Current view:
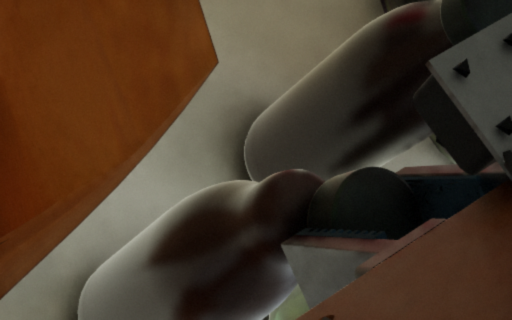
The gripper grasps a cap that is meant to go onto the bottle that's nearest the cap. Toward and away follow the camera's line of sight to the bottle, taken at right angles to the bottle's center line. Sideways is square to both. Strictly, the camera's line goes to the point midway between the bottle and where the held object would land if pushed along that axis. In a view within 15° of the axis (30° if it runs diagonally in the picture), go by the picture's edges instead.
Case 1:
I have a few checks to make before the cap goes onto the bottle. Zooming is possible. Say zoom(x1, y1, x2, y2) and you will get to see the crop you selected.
zoom(220, 70, 470, 320)
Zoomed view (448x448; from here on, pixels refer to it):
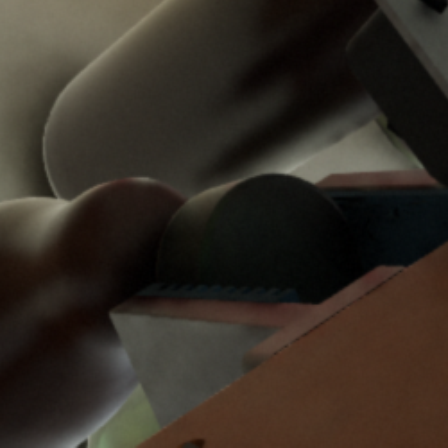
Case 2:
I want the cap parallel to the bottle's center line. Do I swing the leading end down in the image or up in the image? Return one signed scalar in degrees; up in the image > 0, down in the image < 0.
-9
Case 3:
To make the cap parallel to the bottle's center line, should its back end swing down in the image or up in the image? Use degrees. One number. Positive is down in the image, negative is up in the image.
-9
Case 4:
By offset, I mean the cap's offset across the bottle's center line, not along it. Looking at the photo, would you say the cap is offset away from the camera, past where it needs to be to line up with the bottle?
Yes
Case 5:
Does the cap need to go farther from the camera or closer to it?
Closer to the camera, by 8.3 mm.
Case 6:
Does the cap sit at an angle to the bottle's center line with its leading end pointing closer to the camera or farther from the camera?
Closer
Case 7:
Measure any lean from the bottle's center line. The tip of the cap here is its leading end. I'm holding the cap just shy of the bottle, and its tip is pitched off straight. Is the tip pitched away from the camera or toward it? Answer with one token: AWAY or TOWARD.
TOWARD
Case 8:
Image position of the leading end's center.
(235, 280)
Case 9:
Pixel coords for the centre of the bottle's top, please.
(151, 245)
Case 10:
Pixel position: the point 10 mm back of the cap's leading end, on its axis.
(270, 272)
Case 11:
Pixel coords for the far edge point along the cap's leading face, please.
(302, 240)
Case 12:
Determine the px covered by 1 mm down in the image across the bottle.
6.1
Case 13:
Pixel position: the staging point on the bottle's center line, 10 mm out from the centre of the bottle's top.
(177, 229)
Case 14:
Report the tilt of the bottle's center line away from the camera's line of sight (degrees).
29
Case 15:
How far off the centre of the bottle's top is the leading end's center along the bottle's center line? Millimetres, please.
3.4 mm
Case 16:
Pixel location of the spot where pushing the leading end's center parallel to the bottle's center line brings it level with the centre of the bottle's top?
(226, 285)
